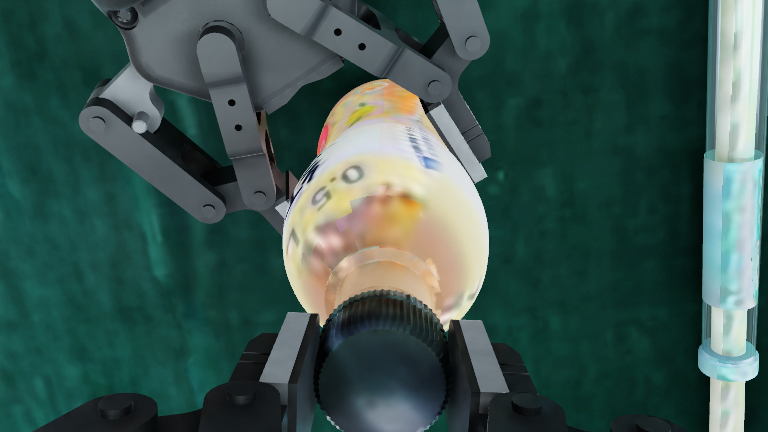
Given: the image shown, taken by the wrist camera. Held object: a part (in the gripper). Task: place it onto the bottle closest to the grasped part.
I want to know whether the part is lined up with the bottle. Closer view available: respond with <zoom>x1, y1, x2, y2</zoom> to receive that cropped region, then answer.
<zoom>250, 202, 480, 432</zoom>
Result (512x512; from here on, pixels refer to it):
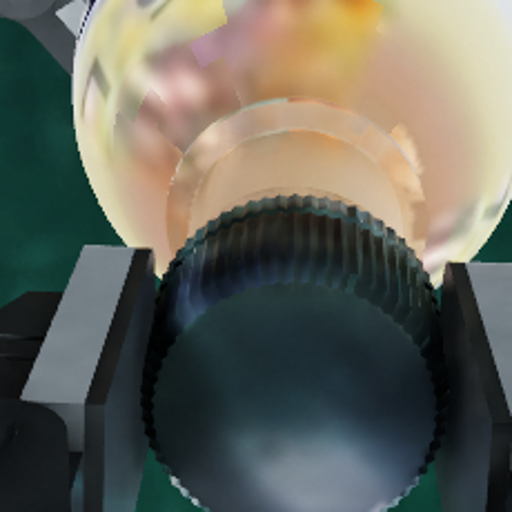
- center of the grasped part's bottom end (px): [296, 328]
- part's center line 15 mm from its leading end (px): [294, 401]
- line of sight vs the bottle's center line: 29°
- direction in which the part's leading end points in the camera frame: [0.01, -0.28, 0.96]
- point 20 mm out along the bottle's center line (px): [291, 393]
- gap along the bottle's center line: 7 mm
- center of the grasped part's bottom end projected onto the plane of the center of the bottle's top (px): [297, 292]
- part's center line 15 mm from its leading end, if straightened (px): [293, 410]
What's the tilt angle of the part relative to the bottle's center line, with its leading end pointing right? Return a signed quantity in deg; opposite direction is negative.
0
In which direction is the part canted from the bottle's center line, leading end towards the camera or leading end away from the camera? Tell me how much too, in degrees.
away, 3°
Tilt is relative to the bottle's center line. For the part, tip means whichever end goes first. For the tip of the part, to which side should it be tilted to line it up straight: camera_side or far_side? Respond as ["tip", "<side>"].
["tip", "camera_side"]
